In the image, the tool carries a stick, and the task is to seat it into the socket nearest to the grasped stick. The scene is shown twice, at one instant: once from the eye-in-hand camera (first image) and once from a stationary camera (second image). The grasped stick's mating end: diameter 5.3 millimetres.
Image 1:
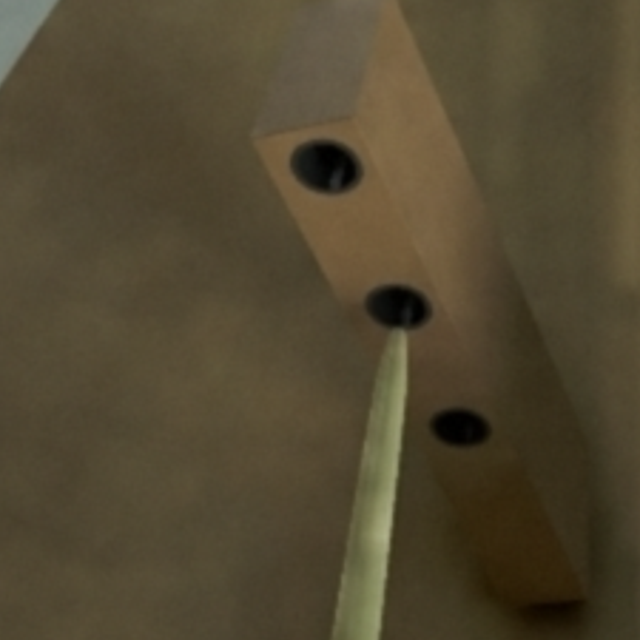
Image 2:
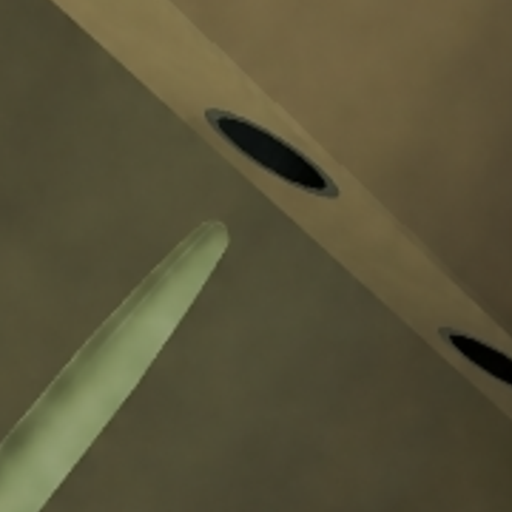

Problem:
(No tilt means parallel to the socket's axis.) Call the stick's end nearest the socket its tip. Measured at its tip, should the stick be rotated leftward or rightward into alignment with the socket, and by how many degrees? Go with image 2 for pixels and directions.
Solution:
Leftward, 5.9°

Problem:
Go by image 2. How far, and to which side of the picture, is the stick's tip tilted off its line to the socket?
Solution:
5.9° to the right

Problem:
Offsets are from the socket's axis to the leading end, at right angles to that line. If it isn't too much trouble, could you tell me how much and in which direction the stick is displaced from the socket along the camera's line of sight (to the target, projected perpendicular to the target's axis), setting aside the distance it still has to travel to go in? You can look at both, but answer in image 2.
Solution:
2.6 mm toward the camera

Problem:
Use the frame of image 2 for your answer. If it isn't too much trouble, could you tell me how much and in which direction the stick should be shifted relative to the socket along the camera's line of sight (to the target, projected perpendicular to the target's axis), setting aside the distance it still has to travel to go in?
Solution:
2.6 mm away from the camera

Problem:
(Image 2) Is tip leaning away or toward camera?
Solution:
away
